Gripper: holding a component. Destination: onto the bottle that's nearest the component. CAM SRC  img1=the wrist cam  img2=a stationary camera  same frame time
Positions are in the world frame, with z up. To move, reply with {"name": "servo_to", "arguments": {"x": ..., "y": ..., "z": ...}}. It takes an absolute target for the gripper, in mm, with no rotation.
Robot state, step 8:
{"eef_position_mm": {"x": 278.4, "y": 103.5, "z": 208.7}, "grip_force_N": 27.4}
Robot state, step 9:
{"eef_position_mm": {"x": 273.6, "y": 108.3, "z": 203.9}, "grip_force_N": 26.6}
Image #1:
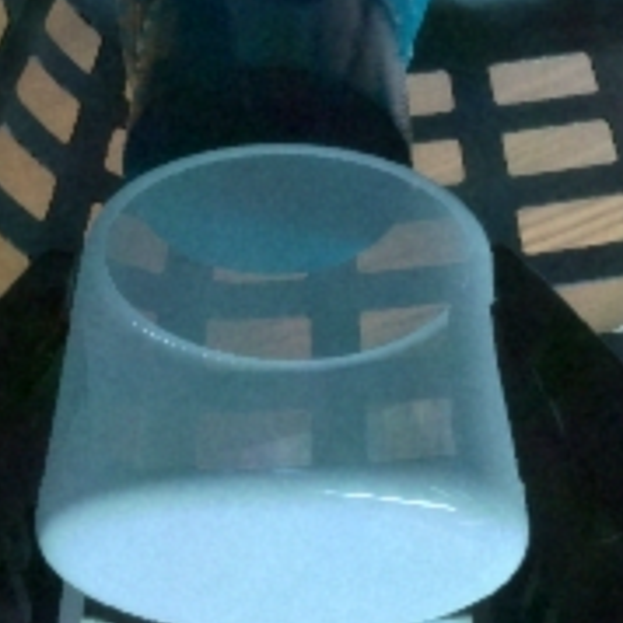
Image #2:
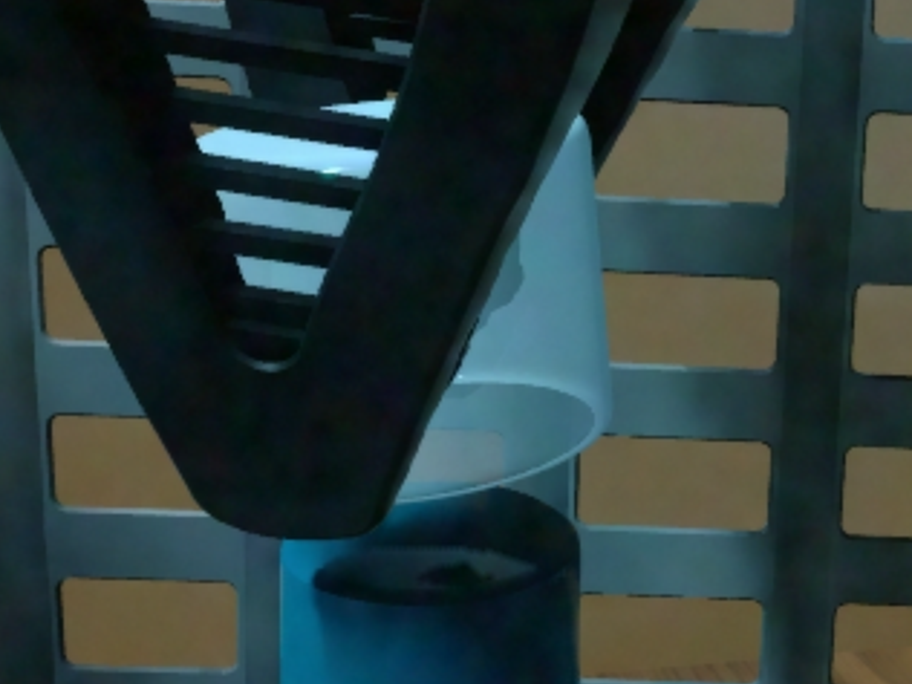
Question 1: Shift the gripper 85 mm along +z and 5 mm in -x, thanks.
{"name": "servo_to", "arguments": {"x": 268.6, "y": 108.3, "z": 288.9}}
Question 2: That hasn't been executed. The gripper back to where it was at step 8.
{"name": "servo_to", "arguments": {"x": 278.4, "y": 103.5, "z": 208.7}}
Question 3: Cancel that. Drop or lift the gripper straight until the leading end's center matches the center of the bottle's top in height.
{"name": "servo_to", "arguments": {"x": 273.6, "y": 108.3, "z": 194.4}}
